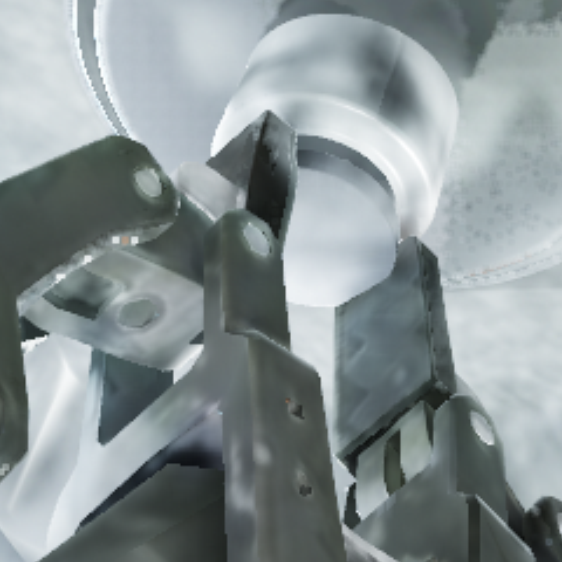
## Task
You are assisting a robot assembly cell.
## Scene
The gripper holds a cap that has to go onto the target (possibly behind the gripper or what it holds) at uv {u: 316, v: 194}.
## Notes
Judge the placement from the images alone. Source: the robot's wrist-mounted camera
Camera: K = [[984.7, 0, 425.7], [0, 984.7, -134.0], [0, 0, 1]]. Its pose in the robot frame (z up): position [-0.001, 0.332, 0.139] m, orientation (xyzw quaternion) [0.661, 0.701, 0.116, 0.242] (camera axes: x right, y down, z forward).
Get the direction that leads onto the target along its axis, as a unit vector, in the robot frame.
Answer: [0.00, 0.00, -1.00]

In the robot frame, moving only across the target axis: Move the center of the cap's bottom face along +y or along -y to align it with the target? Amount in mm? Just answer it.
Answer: 0.6 mm +y

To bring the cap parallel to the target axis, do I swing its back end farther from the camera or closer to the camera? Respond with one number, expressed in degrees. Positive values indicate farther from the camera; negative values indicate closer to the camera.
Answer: 4

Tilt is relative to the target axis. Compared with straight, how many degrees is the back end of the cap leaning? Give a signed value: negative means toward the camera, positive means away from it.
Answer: -4°

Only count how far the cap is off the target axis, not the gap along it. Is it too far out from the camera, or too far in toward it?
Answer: Too far out from the camera, 4.0 mm.

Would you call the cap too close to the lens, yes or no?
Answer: No
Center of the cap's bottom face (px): (310, 217)
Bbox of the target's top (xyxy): [234, 130, 400, 254]
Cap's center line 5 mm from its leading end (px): (304, 237)
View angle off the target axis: 51°
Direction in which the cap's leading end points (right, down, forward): [0.14, -0.43, 0.89]
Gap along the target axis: 2.2 mm
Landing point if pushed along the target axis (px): (314, 208)
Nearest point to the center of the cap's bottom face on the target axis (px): (313, 203)
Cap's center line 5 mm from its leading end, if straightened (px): (303, 239)
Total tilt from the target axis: 5°
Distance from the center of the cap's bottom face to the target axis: 4.0 mm
